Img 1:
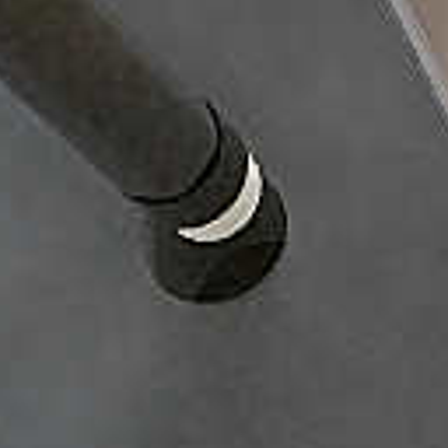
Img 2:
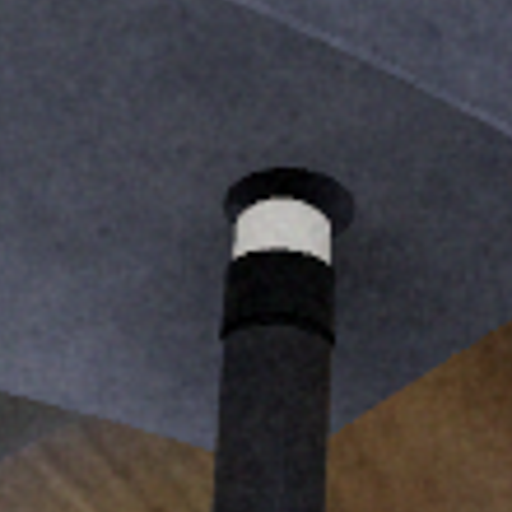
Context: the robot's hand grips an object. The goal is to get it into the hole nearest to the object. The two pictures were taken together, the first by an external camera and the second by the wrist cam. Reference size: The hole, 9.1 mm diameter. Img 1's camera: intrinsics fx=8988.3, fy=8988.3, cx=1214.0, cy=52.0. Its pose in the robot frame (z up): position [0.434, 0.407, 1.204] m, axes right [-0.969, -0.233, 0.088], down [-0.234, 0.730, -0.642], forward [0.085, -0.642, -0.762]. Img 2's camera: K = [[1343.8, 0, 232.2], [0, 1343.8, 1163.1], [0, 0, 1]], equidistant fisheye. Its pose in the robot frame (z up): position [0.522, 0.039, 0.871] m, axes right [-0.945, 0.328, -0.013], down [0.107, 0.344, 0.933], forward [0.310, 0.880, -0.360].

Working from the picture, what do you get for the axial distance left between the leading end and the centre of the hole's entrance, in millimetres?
2 mm

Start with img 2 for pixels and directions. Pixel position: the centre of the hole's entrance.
(289, 208)

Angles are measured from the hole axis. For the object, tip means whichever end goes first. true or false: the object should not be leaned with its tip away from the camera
false

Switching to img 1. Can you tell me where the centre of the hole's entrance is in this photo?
(213, 232)

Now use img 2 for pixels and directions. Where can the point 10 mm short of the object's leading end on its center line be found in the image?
(277, 339)

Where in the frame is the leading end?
(283, 217)

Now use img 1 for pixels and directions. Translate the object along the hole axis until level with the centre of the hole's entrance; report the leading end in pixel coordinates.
(224, 208)

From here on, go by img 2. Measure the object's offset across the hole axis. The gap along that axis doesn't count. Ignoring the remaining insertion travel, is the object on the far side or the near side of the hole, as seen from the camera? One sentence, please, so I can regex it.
It is on the near side.

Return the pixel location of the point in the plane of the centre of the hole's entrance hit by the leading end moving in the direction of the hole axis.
(284, 194)

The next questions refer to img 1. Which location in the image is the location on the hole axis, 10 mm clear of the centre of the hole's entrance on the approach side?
(171, 170)

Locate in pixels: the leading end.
(214, 194)
